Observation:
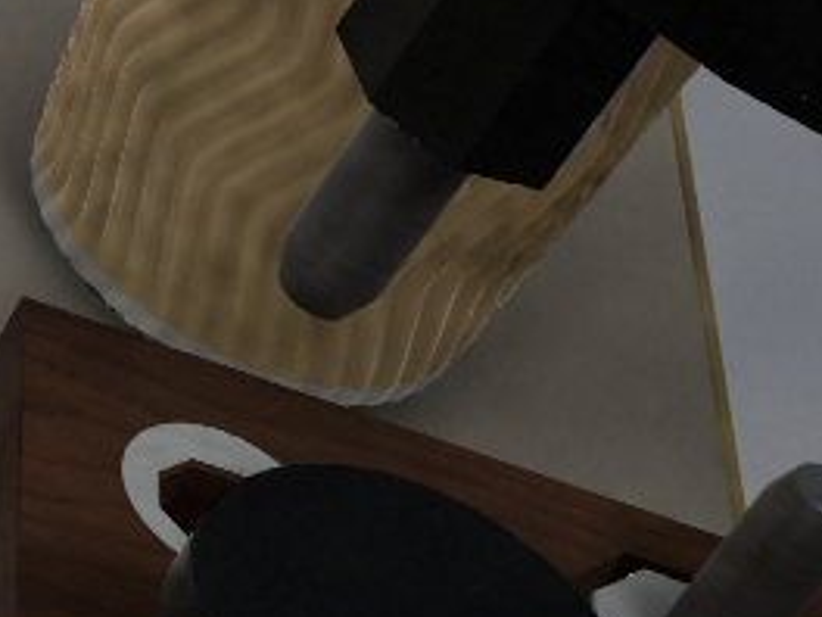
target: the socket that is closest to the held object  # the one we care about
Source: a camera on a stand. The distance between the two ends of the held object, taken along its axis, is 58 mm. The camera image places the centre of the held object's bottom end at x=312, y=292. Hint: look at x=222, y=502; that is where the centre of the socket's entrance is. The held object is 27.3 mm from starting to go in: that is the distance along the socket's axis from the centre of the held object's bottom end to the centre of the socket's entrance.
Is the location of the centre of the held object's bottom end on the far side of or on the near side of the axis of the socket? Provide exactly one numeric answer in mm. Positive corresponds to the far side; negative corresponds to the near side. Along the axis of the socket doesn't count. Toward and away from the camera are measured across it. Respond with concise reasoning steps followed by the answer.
Leading end at x=312, y=292, socket at x=222, y=502
Gap along the axis ≈ 27.3 mm
Pushed straight in, it lands at x=181, y=507
Its miss has a component of 26.3 px to the near side
Scale that way ≈ 6.62 px/mm
Offset = 26.3 / 6.62 = 4.0 mm
So: -4.0
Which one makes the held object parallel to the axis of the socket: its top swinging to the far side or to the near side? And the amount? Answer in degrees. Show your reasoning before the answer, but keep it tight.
Leading end at x=312, y=292
30 mm back along its center line: x=492, y=42
If it were straight, that would be at x=469, y=36
The difference has a component of 8.4 px to the far side
At about 6.01 px/mm, that's 8.4 / 6.01 = 1.4 mm
Its top leans asin(1.4 / 30) = 3° that way, so its leading end points to the near side
So: 3° to the near side
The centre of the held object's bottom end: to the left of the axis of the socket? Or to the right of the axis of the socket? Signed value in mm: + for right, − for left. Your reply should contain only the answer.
-2.9
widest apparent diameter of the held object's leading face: 95 px
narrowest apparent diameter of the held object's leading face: 49 px
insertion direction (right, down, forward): [-0.45, 0.70, 0.56]
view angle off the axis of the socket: 53°
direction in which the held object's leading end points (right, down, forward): [-0.52, 0.68, 0.51]
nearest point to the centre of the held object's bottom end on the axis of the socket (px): x=354, y=288
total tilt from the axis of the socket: 5°
